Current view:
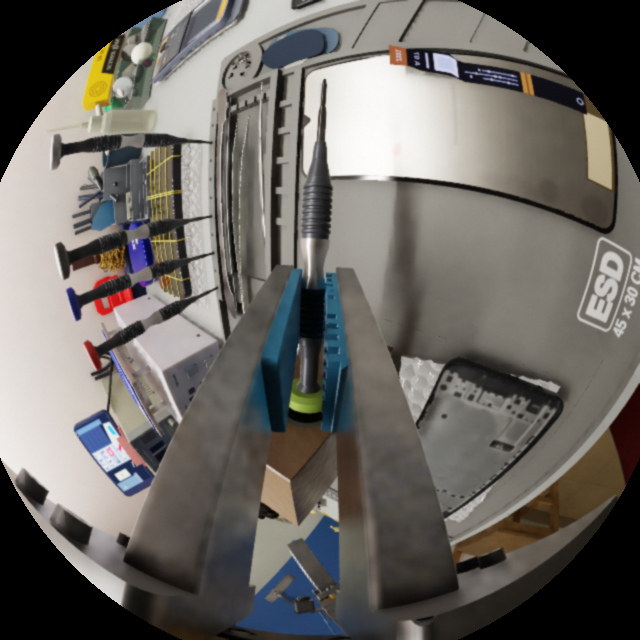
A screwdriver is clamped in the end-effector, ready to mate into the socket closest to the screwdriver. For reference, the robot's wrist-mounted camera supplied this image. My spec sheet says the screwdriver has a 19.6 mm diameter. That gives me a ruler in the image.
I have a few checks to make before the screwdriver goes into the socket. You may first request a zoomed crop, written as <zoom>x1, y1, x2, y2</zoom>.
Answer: <zoom>170, 200, 430, 460</zoom>
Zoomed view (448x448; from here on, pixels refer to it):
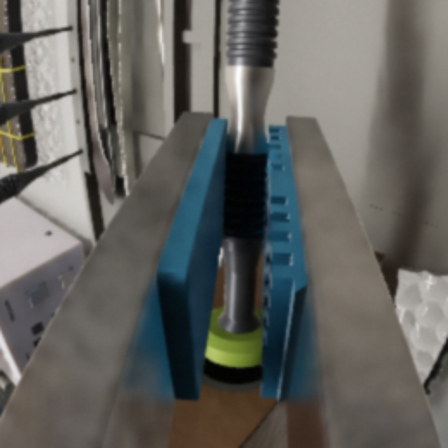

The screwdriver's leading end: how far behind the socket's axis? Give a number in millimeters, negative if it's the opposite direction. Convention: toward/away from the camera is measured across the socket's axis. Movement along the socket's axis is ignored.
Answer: 0.3

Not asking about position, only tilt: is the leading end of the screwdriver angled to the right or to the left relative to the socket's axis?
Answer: left

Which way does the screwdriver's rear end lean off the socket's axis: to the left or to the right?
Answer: right

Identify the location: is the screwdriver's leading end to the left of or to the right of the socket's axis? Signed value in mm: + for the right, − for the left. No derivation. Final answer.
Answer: 0.4

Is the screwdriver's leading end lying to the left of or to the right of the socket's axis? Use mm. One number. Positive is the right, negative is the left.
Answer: 0.4

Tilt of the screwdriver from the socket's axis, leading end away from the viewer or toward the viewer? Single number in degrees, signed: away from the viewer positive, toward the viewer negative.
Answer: -11

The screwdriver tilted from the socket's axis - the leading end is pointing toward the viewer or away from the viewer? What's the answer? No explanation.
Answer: toward
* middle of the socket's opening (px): (236, 349)
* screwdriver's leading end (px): (238, 343)
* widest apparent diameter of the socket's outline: 90 px
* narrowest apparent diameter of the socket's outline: 65 px
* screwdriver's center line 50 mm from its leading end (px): (248, 114)
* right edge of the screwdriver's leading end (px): (281, 343)
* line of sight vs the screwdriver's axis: 55 degrees
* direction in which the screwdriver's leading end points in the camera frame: [-0.05, 0.96, 0.28]
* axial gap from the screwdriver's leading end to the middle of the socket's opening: 1.9 mm
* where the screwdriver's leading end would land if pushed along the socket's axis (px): (238, 348)
